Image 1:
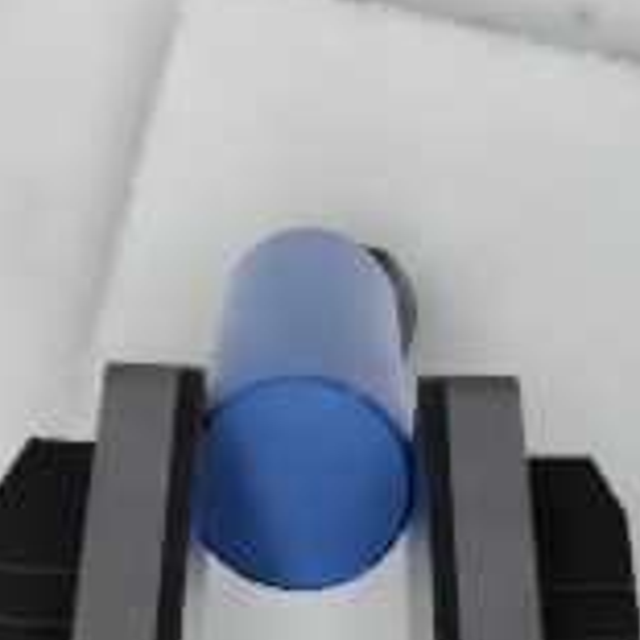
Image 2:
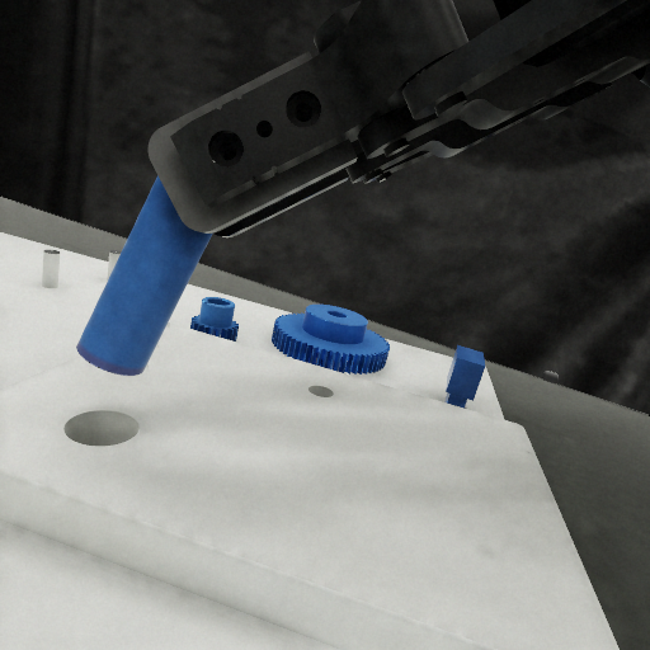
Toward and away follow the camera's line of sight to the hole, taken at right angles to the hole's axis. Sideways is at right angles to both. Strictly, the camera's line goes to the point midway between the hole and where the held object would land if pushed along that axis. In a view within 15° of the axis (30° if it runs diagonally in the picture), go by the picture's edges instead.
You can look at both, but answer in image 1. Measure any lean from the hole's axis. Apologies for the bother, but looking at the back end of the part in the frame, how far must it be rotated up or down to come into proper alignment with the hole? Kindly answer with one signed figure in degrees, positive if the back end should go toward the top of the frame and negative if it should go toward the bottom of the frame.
+16.4°
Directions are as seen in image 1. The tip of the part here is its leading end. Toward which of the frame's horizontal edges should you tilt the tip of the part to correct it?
Toward the bottom edge
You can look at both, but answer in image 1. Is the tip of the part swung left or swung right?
It's swung left.
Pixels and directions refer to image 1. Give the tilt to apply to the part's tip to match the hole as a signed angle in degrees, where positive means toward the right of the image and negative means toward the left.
+7.6°
